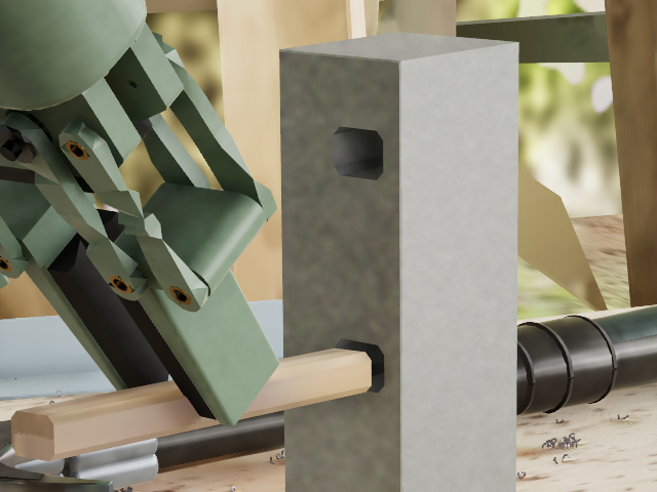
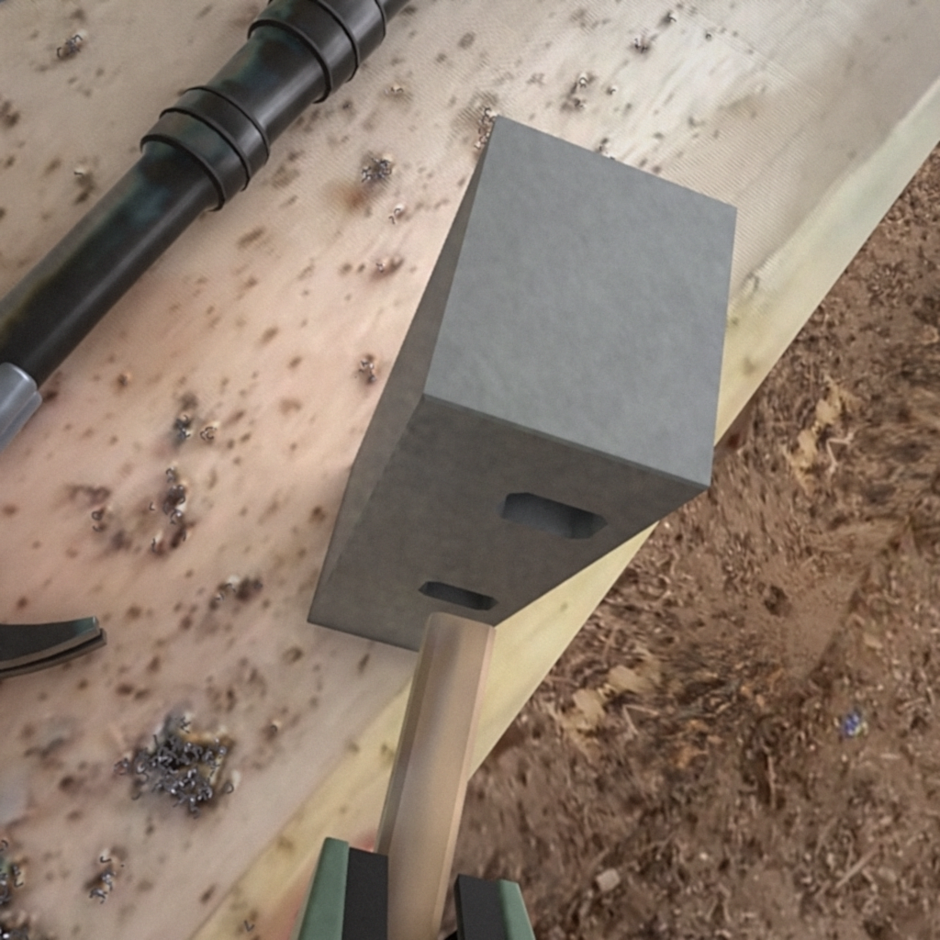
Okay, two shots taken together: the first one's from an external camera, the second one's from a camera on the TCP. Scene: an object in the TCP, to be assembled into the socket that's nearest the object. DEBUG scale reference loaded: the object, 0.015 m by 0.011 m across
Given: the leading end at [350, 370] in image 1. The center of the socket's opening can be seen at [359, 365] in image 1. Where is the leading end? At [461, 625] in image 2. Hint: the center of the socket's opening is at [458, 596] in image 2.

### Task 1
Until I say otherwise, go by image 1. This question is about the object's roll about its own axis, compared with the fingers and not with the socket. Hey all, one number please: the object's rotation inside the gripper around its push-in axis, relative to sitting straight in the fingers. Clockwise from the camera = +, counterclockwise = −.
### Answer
-3°

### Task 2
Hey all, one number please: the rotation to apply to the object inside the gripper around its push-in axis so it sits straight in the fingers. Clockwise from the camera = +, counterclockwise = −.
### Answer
3°

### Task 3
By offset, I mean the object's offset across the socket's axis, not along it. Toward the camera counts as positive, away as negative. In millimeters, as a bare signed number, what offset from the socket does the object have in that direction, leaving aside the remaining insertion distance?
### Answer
2

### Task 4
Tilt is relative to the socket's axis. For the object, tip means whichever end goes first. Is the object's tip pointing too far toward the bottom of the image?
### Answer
Yes

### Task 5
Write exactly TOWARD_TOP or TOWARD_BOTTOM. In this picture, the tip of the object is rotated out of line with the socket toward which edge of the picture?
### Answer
TOWARD_BOTTOM

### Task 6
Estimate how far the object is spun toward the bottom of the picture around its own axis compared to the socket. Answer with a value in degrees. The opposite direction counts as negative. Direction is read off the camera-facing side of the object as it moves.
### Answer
-3

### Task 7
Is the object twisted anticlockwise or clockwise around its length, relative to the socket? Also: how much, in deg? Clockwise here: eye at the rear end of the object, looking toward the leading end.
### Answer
3 deg anticlockwise

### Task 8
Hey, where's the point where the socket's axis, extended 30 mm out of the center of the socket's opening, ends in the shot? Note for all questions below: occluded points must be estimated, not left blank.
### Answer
[287, 387]

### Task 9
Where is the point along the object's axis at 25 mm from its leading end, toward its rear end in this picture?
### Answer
[288, 382]

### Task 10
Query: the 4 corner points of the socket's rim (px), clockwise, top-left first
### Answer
[335, 337], [384, 346], [384, 394], [335, 384]

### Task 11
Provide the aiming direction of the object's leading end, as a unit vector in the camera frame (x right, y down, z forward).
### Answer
[0.66, -0.10, 0.75]

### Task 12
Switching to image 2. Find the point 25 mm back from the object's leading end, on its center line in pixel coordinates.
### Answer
[437, 736]

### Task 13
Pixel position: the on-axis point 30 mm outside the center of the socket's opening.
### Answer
[428, 729]

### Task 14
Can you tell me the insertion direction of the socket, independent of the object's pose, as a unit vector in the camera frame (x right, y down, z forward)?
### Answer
[0.20, -0.89, 0.41]

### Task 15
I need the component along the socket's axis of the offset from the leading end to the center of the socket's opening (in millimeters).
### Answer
6

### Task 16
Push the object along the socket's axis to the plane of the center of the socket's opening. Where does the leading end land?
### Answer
[466, 598]

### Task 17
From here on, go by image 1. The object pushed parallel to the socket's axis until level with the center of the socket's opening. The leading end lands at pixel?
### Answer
[365, 365]
